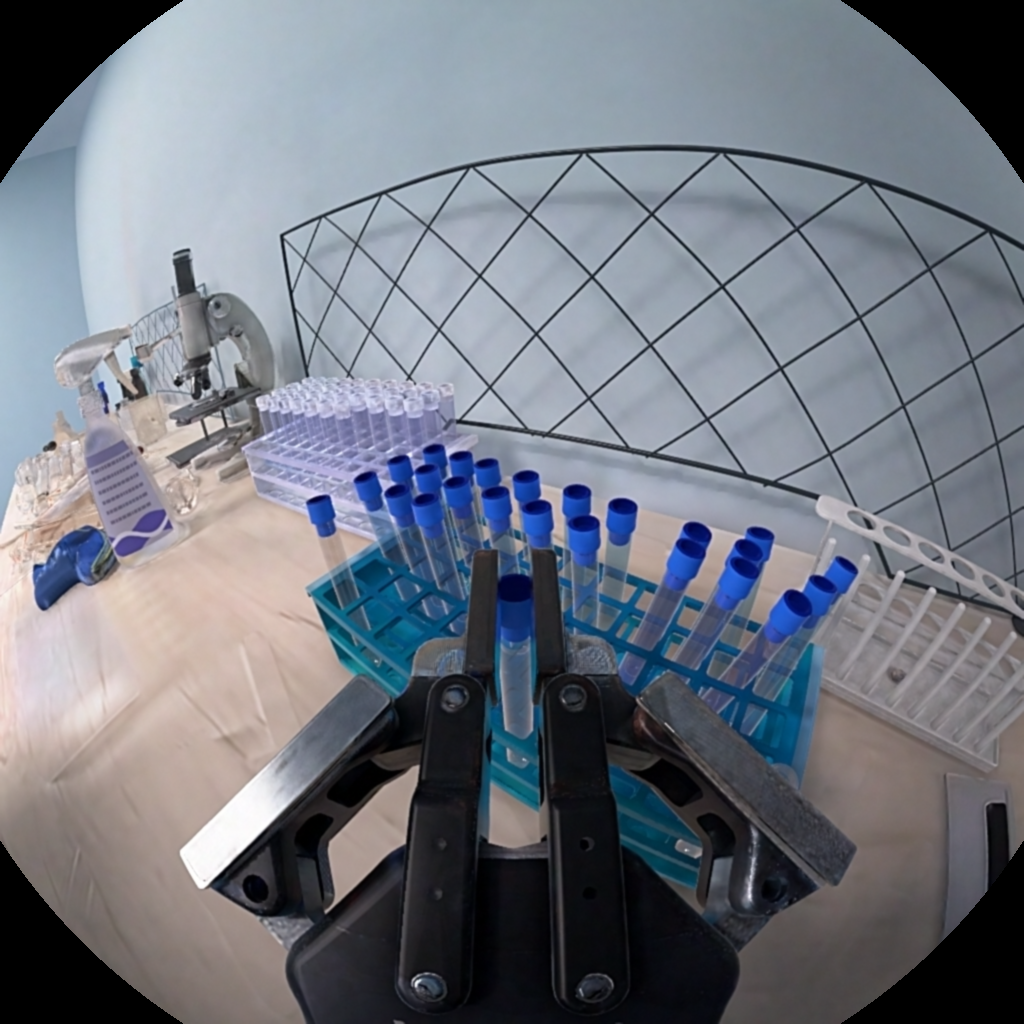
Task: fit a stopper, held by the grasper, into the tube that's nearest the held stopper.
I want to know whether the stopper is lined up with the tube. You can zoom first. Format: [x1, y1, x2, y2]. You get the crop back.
[450, 560, 570, 680]
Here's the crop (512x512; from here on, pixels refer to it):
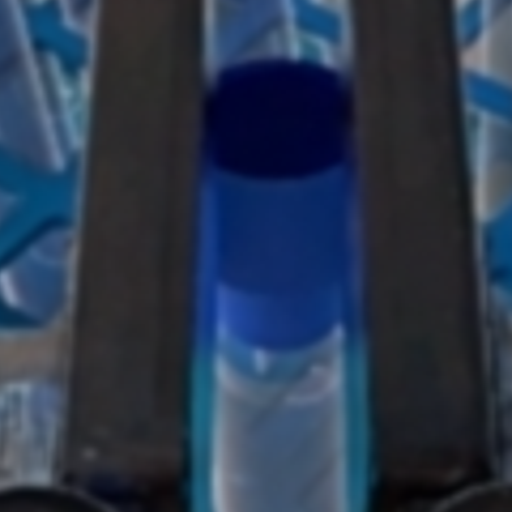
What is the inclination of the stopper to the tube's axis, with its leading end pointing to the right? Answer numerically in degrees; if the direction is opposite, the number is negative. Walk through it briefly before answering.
Leading end at (280, 310)
10 mm back along its center line: (278, 211)
If it were straight, that would be at (277, 216)
The difference has a component of 1.4 px to the right
At about 14.3 px/mm, that's 1.4 / 14.3 = 0.1 mm
Its back end leans asin(0.1 / 10) = 1° that way, so its leading end points to the left
So: -1
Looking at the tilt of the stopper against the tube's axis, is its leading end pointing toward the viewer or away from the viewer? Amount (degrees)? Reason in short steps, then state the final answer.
If it were straight, the stopper would be seen about 41° from end-on
It's seen about 44° from end-on
Its back end leans 44 - 41 = 3° away from the viewer, so its leading end points toward the viewer
So: Toward, 3°
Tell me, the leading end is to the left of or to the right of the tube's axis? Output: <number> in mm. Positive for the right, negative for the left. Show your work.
Leading end at (280, 310), tube at (280, 332)
Gap along the axis ≈ 2.7 mm
Pushed straight in, it lands at (281, 333)
Its miss has a component of 1.5 px to the right
Scale that way ≈ 13.4 px/mm
Offset = 1.5 / 13.4 = 0.1 mm
So: 0.1
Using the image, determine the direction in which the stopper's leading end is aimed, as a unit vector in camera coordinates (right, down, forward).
[0.02, 0.87, 0.49]
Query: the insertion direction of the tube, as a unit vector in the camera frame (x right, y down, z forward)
[0.03, 0.84, 0.54]
